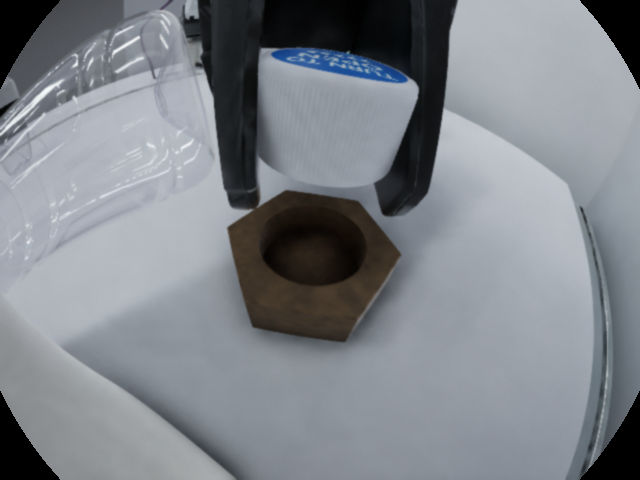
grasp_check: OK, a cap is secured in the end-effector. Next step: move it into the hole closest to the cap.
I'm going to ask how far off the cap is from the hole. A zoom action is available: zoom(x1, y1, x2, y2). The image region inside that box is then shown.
zoom(200, 20, 570, 390)
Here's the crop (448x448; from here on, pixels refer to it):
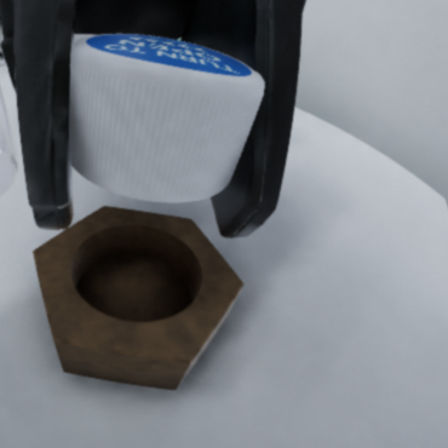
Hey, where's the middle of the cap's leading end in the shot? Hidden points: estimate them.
(150, 149)
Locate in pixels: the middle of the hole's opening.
(137, 266)
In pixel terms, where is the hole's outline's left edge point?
(72, 258)
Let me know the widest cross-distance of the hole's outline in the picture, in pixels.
132 px
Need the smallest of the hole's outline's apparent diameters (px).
96 px
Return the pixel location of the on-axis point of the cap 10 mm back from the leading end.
(161, 98)
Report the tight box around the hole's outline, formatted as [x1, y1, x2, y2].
[70, 225, 202, 321]
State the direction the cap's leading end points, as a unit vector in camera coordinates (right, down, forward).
[-0.15, 0.60, 0.78]
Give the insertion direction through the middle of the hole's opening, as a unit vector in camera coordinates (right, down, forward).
[-0.10, 0.69, 0.71]
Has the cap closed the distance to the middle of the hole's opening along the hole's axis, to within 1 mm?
No
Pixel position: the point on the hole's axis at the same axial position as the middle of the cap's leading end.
(151, 150)
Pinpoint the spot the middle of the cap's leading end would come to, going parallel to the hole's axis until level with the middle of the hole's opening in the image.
(136, 264)
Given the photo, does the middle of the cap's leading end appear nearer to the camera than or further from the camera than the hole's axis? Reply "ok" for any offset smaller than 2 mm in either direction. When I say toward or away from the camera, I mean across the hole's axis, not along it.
ok
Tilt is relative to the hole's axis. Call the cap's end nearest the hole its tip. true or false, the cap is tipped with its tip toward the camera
false
